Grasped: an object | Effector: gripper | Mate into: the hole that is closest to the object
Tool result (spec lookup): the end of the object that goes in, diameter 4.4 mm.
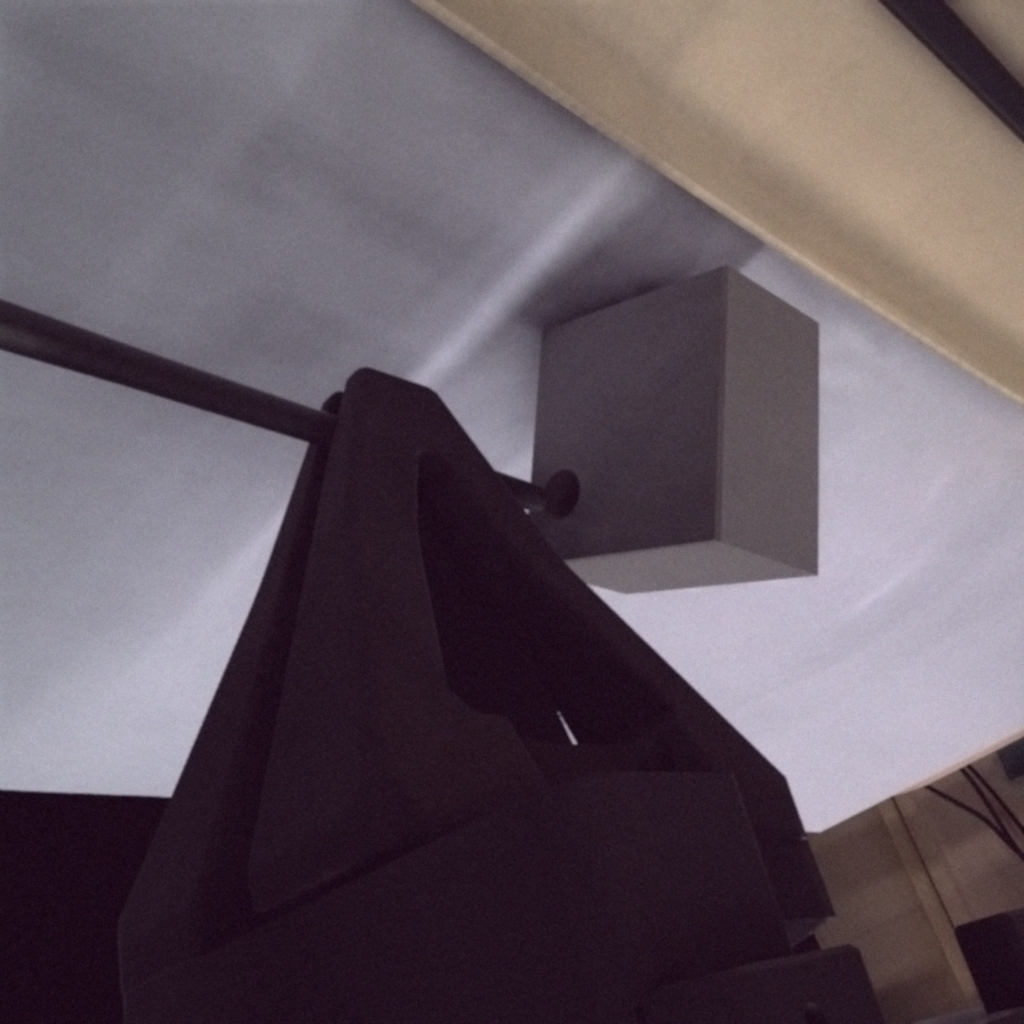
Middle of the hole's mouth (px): [560, 494]
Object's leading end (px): [540, 500]
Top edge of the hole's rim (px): [569, 469]
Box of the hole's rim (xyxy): [542, 469, 579, 520]
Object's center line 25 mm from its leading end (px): [420, 460]
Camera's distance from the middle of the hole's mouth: 17.0 cm
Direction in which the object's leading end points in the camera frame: [0.72, 0.22, 0.66]
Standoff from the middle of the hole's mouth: 2.5 mm
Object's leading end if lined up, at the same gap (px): [550, 491]
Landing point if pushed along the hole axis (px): [551, 503]
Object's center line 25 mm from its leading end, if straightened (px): [419, 460]

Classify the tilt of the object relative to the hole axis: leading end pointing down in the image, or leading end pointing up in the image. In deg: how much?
0°

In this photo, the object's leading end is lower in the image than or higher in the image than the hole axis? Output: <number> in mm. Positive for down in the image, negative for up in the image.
1.8

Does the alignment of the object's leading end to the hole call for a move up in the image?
Yes

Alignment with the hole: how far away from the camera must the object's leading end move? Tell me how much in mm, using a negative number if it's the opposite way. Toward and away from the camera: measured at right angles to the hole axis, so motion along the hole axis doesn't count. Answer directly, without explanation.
-1.6

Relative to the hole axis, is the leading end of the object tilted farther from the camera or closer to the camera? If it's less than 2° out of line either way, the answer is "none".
none

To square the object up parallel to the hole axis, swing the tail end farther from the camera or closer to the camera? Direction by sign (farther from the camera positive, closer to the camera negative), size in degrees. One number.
1
